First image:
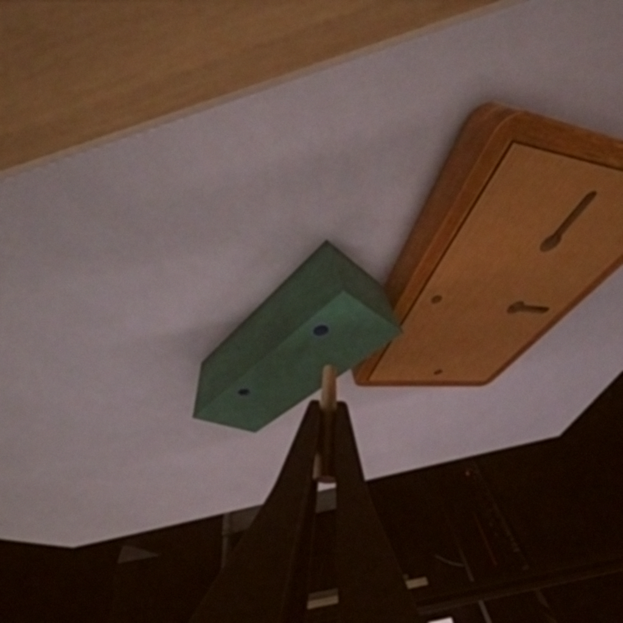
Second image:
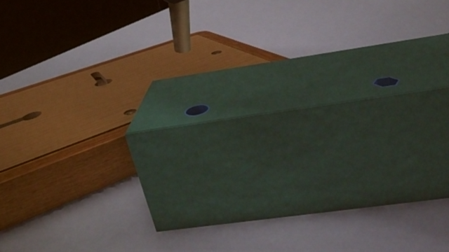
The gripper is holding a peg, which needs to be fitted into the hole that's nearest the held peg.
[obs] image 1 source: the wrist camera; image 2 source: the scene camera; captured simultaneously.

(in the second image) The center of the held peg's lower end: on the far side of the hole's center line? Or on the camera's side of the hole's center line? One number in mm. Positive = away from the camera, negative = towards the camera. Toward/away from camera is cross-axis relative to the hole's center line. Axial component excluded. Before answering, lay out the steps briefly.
The second image: leading end at (182, 49), hole at (196, 110)
The first image: leading end at (329, 368), hole at (320, 330)
Let g be the gap along the axis, d the offset away from the second image's camera, and s the offset to the right in the second image
s ≈ 0.0 mm
In the second image it looks 19.2 mm out along the axis: 0.92 g + 0.4 d = 19.2
In the first image it looks 0.2 mm across the axis (right is positive): 0.74 d - 0.67 s = 0.2
Solving: g = 20.8 mm, d = 0.3 mm
Answer: 0.3
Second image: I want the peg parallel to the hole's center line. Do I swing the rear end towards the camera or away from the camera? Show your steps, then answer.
If it were straight, the peg would be seen about 74° from end-on
It's seen about 65° from end-on
Its rear end leans 74 - 65 = 9° towards the camera, so its leading end points away from the camera
Answer: away
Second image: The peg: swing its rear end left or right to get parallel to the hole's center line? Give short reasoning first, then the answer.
Leading end at (182, 49)
10 mm back along its center line: (180, 18)
If it were straight, that would be at (174, 17)
The difference has a component of 4.7 px right
At about 3.38 px/mm, that's 4.7 / 3.38 = 1.4 mm
Its rear end leans asin(1.4 / 10) = 8° that way, so its leading end points left
Answer: left
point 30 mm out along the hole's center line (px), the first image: (333, 388)
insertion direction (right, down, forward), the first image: [-0.14, -0.69, 0.71]
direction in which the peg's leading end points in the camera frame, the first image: [0.08, -0.71, 0.70]
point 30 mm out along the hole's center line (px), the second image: (175, 20)
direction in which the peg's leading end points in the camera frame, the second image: [0.02, 0.82, 0.57]
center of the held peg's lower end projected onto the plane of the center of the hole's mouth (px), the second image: (196, 109)
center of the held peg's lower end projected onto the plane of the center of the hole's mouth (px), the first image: (321, 330)
